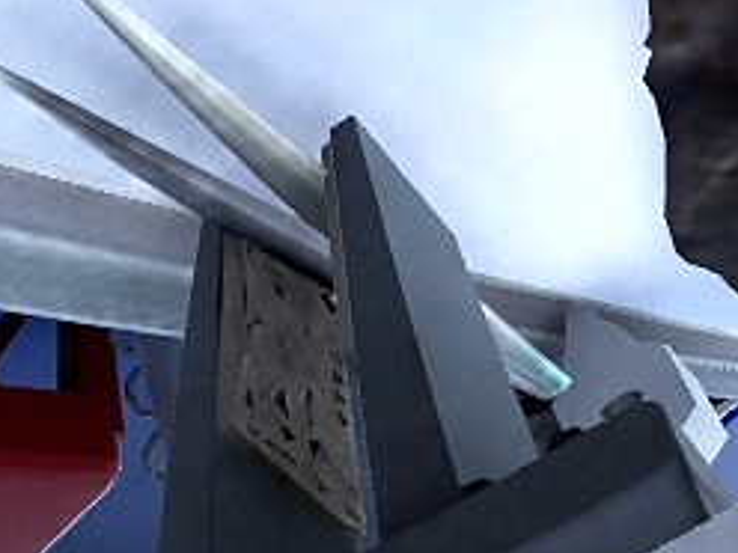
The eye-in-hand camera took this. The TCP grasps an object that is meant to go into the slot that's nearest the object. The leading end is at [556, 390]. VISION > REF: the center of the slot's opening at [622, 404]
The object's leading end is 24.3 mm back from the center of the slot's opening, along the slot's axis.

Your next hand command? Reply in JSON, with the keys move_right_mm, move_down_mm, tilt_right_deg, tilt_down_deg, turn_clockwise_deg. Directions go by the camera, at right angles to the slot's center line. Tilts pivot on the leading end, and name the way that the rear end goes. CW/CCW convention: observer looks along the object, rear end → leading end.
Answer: {"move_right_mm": 7.7, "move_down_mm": -0.9, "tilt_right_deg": 4, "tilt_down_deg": 2, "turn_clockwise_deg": 0}
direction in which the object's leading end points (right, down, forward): [0.45, 0.43, 0.79]
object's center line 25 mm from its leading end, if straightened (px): [515, 362]
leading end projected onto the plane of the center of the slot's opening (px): [589, 412]
